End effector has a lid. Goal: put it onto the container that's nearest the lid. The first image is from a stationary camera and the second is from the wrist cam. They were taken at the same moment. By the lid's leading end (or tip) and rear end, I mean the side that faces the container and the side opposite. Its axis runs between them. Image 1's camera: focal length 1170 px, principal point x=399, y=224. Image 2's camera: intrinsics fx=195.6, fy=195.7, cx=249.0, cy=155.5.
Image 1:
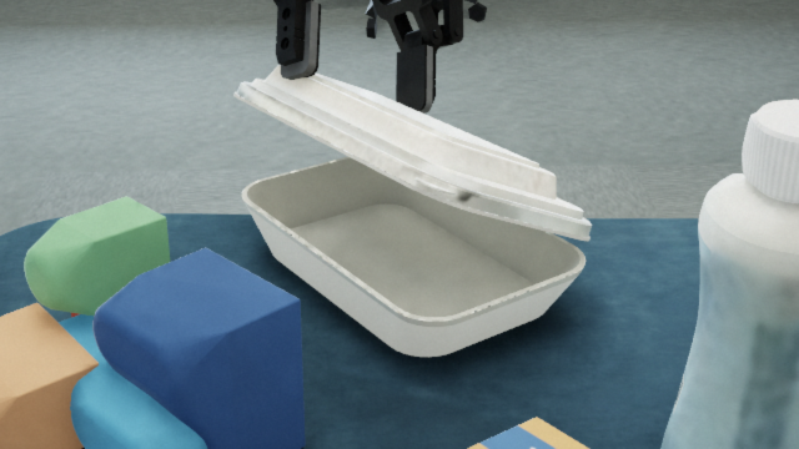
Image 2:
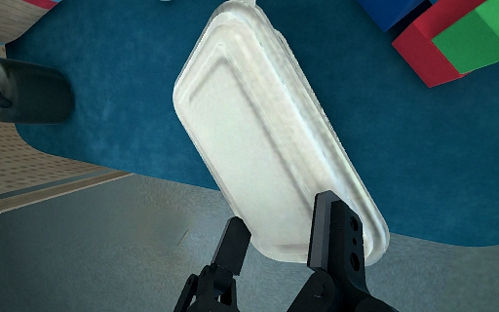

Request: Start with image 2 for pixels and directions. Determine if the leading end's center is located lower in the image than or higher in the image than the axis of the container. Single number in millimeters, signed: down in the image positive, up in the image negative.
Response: 9.5
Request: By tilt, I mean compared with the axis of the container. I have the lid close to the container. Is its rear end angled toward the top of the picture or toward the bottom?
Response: Bottom
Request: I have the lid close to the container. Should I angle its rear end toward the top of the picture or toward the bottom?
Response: Top
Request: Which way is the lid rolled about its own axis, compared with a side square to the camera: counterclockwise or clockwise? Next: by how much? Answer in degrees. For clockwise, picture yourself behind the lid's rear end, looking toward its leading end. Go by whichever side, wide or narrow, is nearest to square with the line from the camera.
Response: clockwise, 2.9°
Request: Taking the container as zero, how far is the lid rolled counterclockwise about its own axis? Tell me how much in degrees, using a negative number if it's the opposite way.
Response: 0.5
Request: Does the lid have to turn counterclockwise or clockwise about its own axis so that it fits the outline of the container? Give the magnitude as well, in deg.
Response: clockwise, 0.5°
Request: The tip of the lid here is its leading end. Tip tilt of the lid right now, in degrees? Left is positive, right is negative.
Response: -22.1°
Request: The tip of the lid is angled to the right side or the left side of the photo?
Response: It is angled to the right side.
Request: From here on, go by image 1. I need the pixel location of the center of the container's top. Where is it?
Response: x=404, y=222
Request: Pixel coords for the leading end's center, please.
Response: x=403, y=164
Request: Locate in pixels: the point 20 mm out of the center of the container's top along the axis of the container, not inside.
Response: x=405, y=188
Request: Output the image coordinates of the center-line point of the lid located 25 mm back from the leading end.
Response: x=420, y=119
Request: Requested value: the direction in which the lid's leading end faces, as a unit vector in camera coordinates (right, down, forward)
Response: [-0.35, 0.92, 0.14]
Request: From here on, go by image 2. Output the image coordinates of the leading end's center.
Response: x=258, y=155
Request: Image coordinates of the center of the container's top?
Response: x=266, y=140
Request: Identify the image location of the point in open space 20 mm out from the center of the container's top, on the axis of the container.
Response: x=261, y=142
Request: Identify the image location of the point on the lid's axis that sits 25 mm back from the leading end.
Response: x=237, y=167
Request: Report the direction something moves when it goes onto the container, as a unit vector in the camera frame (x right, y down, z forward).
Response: [0.29, -0.14, 0.95]
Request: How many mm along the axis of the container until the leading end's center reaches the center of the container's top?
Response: 29.0 mm
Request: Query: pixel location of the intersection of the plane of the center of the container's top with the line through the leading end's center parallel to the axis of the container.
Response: x=265, y=150
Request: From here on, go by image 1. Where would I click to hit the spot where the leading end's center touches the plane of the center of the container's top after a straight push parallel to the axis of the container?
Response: x=403, y=214
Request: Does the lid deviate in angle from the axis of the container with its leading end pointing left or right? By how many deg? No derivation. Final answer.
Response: left, 20.1°
